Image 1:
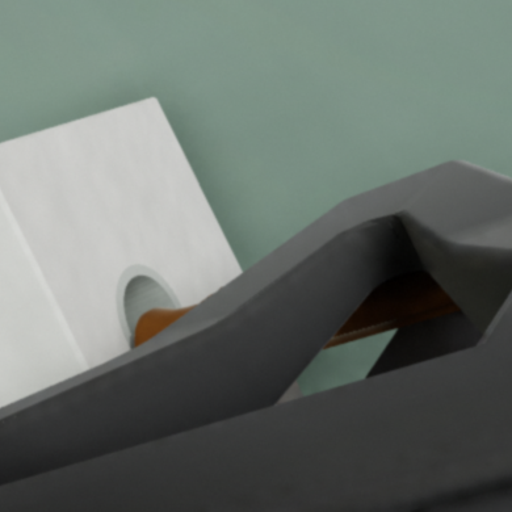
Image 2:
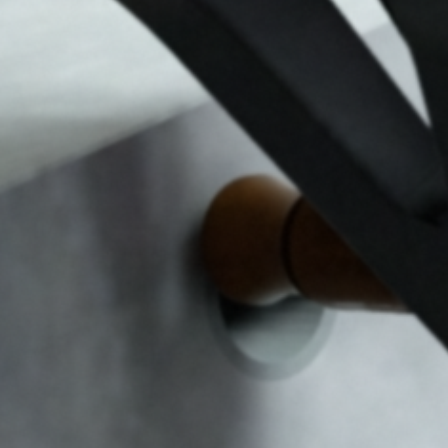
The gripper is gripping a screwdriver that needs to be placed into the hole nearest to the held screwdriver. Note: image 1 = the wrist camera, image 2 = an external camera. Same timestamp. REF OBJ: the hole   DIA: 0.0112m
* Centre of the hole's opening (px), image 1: (154, 320)
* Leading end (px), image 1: (156, 352)
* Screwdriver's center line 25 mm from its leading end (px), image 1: (356, 291)
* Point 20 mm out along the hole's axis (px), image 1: (298, 257)
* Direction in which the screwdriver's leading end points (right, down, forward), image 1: [-0.87, 0.33, 0.37]
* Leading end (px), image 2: (247, 238)
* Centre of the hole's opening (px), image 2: (273, 287)
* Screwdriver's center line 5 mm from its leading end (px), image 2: (291, 241)
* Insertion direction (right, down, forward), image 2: [-0.74, 0.00, 0.68]
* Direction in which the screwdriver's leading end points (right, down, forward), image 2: [-0.68, -0.01, 0.73]
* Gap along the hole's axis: 1 mm
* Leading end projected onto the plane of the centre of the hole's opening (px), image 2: (234, 238)
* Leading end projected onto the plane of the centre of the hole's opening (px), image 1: (146, 356)
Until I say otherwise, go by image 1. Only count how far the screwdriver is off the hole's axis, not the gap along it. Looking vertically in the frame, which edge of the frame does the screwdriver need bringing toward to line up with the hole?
The top edge
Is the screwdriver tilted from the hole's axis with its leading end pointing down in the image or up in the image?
Up
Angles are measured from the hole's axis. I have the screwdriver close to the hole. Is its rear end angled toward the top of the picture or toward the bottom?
Bottom
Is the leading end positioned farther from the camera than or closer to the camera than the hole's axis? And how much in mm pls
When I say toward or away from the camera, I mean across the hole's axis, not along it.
Closer, 4 mm
